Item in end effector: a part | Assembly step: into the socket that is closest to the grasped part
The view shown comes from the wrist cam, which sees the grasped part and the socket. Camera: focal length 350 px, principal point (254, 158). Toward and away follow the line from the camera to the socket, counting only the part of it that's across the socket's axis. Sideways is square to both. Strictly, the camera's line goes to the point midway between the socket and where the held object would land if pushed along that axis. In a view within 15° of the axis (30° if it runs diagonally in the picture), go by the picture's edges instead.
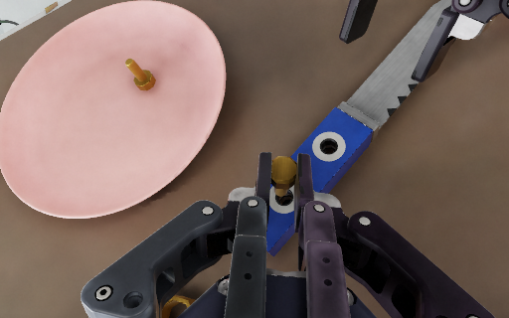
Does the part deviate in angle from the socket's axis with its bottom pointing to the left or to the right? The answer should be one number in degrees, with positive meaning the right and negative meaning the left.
-13

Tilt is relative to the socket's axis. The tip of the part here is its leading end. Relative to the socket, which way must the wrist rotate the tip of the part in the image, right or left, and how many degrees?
Right, 13 degrees
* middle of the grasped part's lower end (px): (280, 191)
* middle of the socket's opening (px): (284, 196)
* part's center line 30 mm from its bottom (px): (283, 169)
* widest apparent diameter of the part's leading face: 13 px
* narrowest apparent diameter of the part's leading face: 12 px
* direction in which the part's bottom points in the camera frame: [0.02, 0.47, 0.88]
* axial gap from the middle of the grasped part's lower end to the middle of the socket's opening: 12.4 mm
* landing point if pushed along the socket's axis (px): (283, 197)
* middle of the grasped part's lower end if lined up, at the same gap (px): (281, 191)
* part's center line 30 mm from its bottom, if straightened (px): (272, 174)
